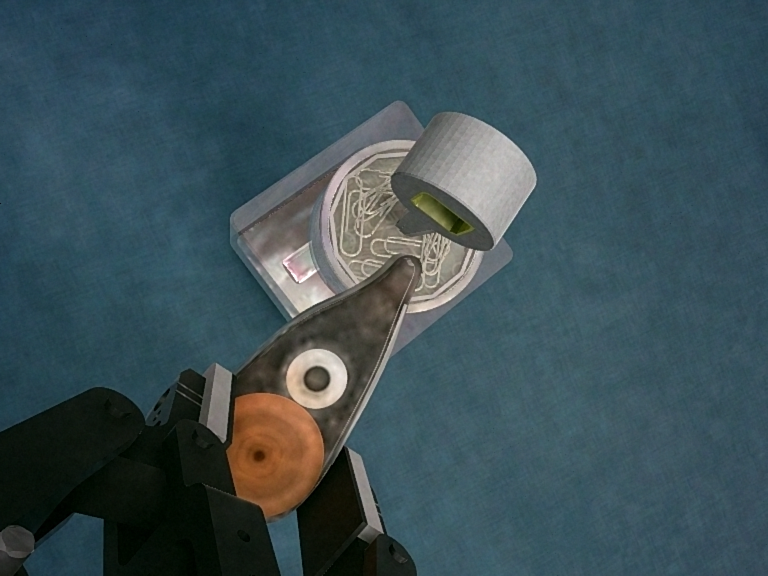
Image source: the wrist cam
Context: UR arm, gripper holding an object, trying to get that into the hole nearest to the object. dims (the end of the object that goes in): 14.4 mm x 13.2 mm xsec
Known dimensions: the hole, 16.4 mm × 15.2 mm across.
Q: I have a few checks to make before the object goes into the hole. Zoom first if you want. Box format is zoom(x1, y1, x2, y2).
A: zoom(200, 110, 530, 440)
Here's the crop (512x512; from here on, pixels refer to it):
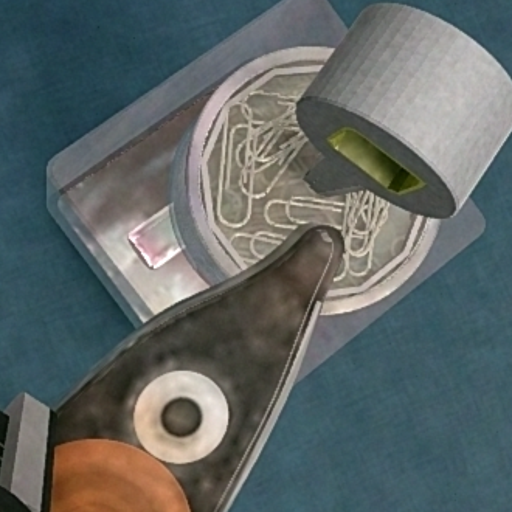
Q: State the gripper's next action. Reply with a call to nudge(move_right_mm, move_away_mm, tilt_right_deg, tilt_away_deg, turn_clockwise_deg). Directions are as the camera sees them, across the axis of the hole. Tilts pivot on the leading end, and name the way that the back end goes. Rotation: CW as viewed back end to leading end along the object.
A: nudge(-0.4, -2.2, 4, -8, -3)
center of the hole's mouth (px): (373, 162)
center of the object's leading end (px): (331, 227)
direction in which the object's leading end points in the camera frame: [0.62, -0.78, 0.03]
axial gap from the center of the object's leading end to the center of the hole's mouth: 14.1 mm
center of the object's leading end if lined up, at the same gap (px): (331, 223)
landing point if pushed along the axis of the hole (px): (373, 166)
